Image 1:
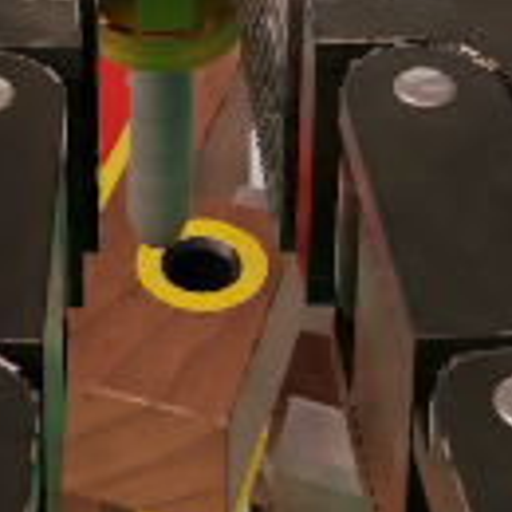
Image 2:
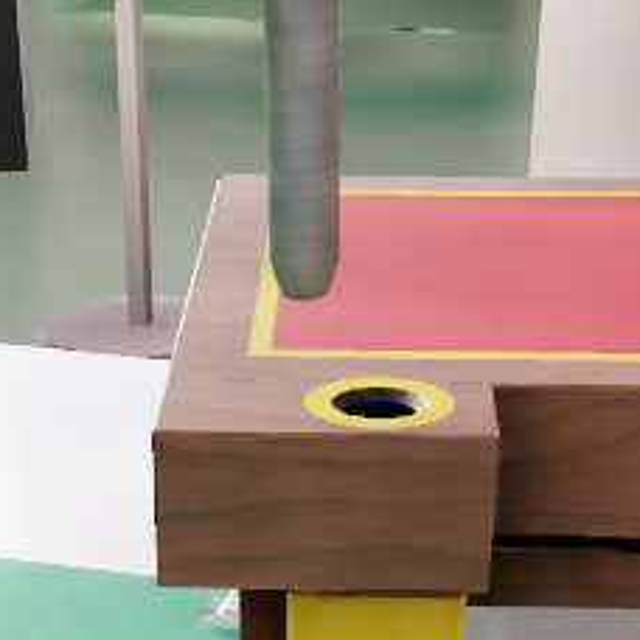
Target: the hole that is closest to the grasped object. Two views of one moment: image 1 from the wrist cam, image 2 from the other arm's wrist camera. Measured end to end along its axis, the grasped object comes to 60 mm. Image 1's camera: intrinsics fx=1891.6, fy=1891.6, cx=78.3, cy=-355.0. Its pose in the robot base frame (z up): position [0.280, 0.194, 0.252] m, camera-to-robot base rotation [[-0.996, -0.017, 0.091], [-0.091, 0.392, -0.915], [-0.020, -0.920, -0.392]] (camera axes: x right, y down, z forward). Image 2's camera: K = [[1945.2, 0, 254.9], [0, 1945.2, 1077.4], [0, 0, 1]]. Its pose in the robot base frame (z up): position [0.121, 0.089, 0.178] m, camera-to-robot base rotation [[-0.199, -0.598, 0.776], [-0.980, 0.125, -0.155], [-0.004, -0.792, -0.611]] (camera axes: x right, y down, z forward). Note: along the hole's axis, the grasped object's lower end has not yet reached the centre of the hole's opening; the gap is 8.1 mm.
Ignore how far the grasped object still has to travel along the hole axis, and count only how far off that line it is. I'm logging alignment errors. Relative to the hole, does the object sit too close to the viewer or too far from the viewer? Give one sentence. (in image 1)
It sits too close to the viewer.
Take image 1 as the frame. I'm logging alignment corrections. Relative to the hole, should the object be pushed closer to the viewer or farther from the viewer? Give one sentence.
It should be pushed farther from the viewer.
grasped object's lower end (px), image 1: [159, 235]
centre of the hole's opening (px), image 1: [201, 263]
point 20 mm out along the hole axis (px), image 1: [202, 97]
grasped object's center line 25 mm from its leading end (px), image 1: [161, 18]
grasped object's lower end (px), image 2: [305, 295]
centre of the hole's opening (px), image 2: [379, 402]
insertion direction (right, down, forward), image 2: [0.00, 0.79, 0.61]
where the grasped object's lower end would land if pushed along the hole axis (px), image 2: [303, 392]
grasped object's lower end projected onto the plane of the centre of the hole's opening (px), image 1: [159, 303]
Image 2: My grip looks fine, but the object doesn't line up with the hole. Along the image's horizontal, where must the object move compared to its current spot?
To the right of it.
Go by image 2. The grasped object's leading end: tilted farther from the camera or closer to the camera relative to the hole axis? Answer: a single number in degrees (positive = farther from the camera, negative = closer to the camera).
1
